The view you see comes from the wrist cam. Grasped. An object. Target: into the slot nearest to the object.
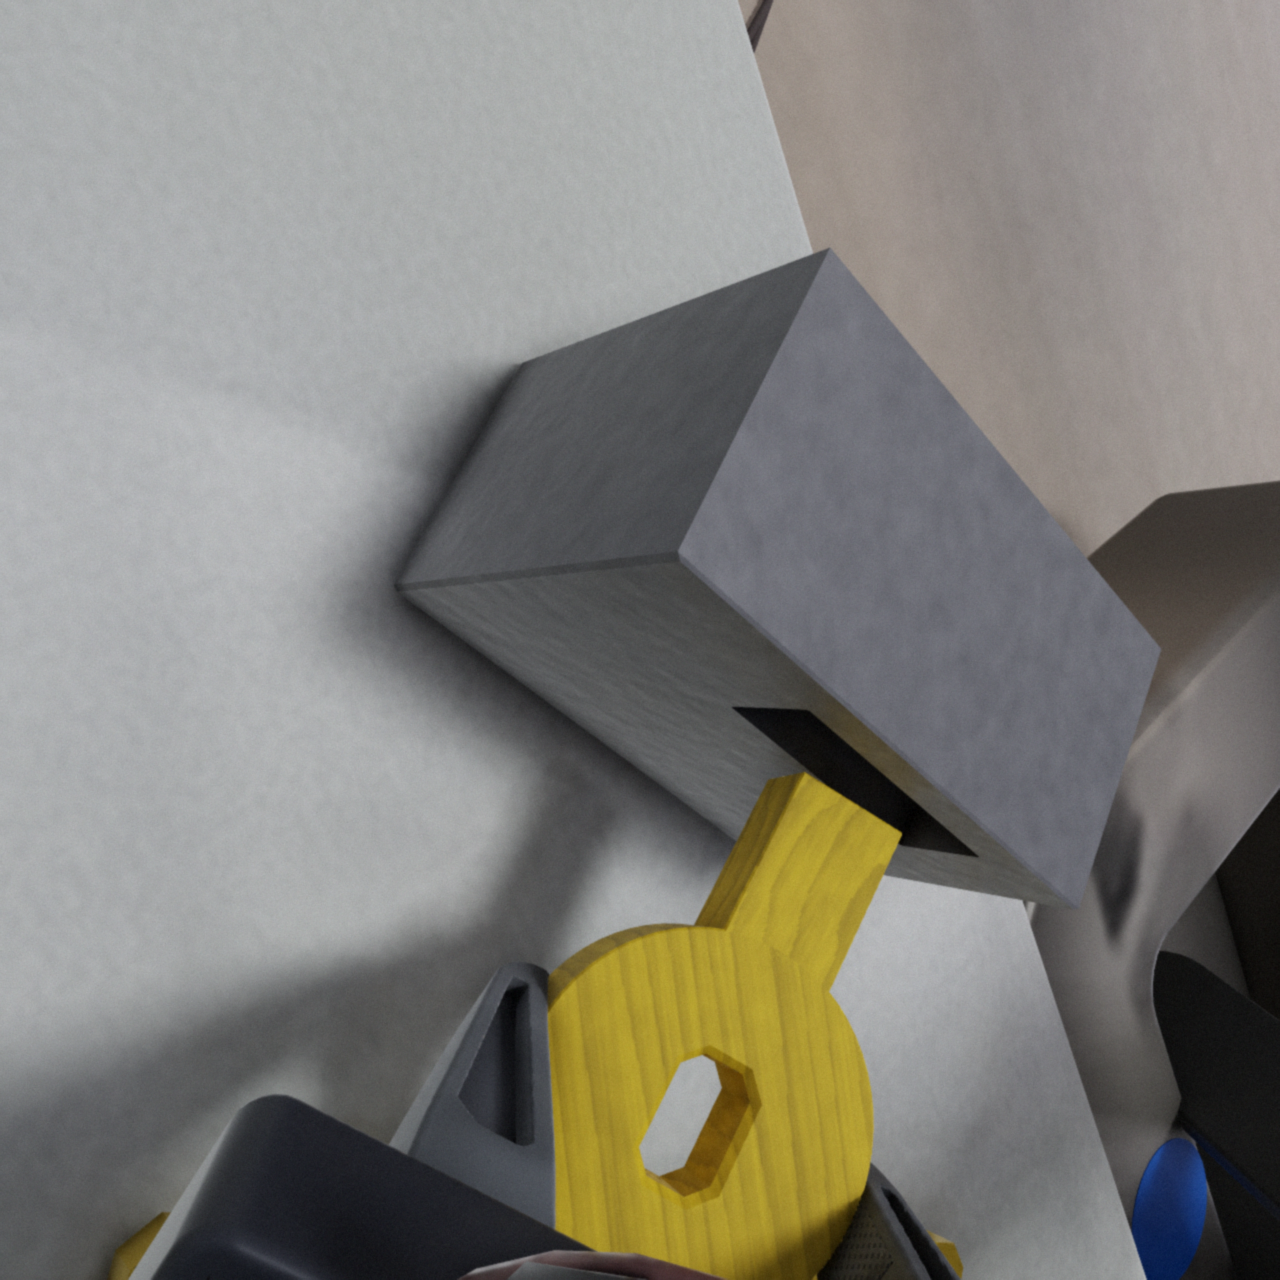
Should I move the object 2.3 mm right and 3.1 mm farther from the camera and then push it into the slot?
No. That move goes the wrong way. Swing the object's tail end 4 degrees right, pivoting on its leading end. Twist it 24 degrees clockwise, as seen from its tail end. Move the object 2.3 mm right and 3.1 mm closer to the camera. Then guide it straight in.

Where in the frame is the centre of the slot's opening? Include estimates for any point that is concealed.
(859, 784)

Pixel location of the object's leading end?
(833, 804)

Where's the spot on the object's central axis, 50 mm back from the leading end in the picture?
(682, 1116)

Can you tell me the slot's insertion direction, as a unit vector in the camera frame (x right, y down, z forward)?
[0.42, -0.84, 0.34]

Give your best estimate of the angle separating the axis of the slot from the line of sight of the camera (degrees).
72 degrees

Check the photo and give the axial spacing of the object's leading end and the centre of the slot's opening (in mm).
3.6 mm

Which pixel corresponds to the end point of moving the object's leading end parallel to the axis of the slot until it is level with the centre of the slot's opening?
(842, 784)

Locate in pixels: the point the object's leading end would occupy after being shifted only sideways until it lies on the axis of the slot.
(850, 805)

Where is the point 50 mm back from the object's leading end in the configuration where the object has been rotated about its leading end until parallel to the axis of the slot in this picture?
(702, 1126)
